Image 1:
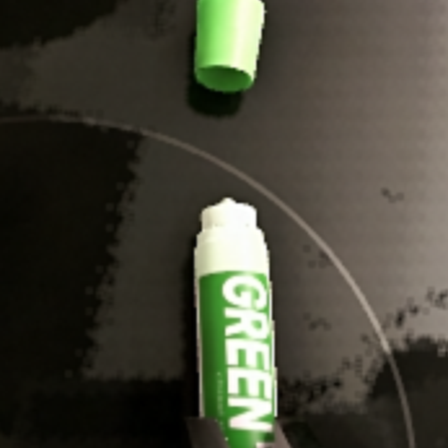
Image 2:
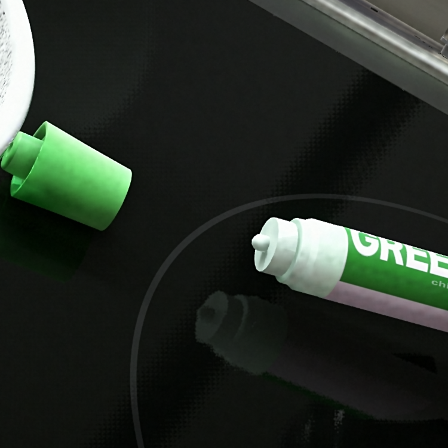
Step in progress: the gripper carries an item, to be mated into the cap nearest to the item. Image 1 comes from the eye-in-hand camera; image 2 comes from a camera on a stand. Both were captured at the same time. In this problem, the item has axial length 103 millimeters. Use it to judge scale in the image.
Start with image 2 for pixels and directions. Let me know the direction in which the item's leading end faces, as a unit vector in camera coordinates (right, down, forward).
[-0.89, -0.26, -0.37]
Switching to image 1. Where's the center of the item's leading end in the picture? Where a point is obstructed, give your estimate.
(227, 199)
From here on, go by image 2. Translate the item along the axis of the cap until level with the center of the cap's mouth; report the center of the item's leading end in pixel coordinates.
(124, 178)
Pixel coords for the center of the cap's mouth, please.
(115, 200)
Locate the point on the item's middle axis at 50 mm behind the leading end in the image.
(435, 291)
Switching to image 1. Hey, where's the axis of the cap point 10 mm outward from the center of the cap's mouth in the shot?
(219, 112)
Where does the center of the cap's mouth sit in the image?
(223, 78)
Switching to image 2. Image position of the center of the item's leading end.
(252, 240)
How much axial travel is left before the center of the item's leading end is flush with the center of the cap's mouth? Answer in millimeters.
34.6 mm
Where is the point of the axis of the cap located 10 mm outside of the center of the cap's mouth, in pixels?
(152, 218)
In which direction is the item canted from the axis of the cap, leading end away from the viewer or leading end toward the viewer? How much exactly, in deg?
toward, 4°
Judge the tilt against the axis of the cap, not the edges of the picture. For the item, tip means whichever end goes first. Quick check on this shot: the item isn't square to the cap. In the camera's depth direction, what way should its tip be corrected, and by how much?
Away from the camera, 4°
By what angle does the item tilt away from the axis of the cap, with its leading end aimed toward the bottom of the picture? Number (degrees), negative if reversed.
10
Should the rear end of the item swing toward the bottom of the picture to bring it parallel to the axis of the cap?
yes
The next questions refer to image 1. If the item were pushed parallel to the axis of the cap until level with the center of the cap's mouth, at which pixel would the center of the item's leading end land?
(240, 75)
